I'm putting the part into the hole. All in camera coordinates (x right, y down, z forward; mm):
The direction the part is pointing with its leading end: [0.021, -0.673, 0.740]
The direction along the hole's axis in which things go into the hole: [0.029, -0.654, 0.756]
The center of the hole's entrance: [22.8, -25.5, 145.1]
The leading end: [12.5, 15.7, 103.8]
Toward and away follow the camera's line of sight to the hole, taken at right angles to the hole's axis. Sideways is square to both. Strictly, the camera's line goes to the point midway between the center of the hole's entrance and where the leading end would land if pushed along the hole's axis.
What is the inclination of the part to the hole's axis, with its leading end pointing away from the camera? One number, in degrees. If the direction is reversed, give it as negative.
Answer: -1
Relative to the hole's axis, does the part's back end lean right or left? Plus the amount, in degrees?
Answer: 0°
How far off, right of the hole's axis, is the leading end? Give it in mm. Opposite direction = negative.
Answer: -9
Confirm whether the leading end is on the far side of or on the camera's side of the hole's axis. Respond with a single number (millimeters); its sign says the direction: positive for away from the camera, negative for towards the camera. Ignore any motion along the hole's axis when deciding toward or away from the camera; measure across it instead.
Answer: 2
